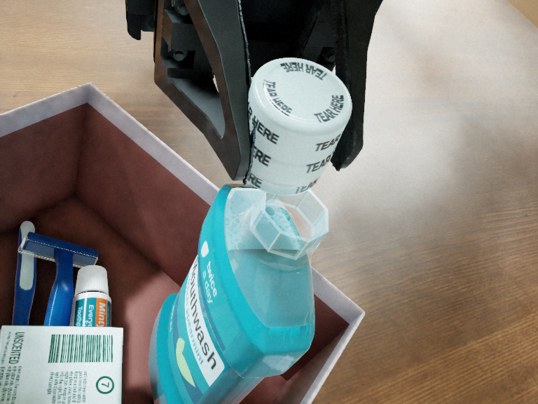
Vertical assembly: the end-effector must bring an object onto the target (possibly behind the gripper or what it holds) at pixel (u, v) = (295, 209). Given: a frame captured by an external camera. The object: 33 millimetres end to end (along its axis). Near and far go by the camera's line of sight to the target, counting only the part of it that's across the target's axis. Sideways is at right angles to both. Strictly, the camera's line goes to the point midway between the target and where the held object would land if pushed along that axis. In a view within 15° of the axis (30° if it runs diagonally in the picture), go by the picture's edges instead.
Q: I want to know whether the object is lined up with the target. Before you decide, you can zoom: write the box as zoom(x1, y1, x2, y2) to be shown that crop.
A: zoom(130, 10, 370, 250)
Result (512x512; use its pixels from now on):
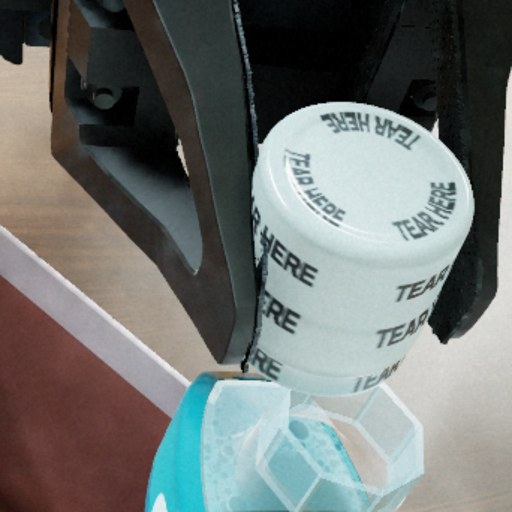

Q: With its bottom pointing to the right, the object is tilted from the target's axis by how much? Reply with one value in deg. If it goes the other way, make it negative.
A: 5

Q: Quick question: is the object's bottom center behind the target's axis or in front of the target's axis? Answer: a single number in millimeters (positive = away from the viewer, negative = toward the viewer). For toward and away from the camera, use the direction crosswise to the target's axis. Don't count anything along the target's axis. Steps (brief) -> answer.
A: Bottom at [314, 319], target at [353, 426]
Gap along the axis ≈ 6.3 mm
Pushed straight on, it lands at [299, 345]
Its miss has a component of 40.5 px away from the viewer
Scale that way ≈ 4.12 px/mm
Offset = 40.5 / 4.12 = 9.8 mm
Answer: 9.8

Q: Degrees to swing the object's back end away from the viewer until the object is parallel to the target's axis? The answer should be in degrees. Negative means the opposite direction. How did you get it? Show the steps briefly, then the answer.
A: If it were straight, the object would be seen about 51° from end-on
It's seen about 41° from end-on
Its back end leans 51 - 41 = 10° toward the viewer, so its bottom points away from the viewer
Answer: 10

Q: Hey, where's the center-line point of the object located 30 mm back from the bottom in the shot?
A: [366, 187]

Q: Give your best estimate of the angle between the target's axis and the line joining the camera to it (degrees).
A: 47 deg

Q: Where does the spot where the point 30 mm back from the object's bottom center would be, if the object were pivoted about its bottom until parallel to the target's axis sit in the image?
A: [394, 177]

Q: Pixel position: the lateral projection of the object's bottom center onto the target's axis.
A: [370, 401]

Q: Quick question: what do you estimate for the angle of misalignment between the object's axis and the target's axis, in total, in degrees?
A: 11 deg
